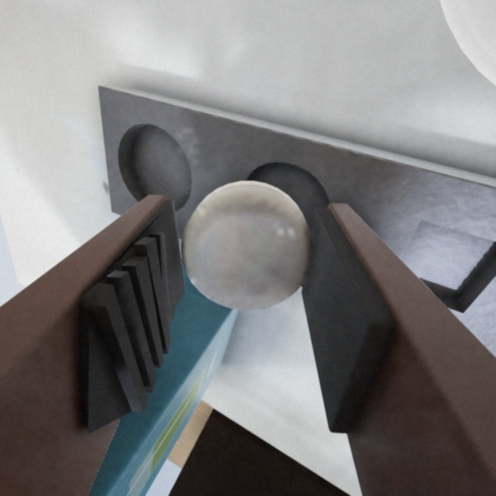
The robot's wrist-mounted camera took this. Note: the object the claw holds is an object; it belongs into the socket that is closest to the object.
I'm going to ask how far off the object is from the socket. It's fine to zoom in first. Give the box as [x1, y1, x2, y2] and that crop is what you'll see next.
[150, 140, 370, 360]
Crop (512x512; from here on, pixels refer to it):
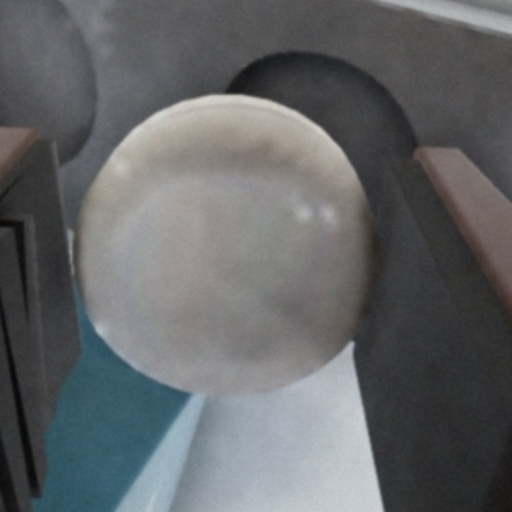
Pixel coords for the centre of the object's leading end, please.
[228, 231]
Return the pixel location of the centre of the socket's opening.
[300, 172]
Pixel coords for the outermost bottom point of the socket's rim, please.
[294, 273]
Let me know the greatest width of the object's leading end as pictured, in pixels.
271 px
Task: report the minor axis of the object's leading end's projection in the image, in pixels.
252 px
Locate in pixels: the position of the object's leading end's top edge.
[229, 92]
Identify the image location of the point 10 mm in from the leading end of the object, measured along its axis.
[225, 267]
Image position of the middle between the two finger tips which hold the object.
[222, 256]
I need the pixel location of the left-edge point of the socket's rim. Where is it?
[193, 157]
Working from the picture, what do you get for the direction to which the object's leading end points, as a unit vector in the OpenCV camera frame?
[0.03, -0.40, 0.91]
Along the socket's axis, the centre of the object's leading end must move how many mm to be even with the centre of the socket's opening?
29 mm
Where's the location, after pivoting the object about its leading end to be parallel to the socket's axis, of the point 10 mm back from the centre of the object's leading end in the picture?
[192, 271]
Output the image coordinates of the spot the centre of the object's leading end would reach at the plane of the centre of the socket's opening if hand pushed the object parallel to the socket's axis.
[298, 153]
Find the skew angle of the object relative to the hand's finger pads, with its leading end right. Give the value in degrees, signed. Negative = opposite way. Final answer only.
0
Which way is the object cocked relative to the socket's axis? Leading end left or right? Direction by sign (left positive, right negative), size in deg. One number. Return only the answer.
+20
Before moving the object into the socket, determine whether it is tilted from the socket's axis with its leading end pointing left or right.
left
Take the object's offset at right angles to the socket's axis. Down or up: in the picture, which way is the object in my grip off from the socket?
up
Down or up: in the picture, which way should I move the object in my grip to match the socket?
down
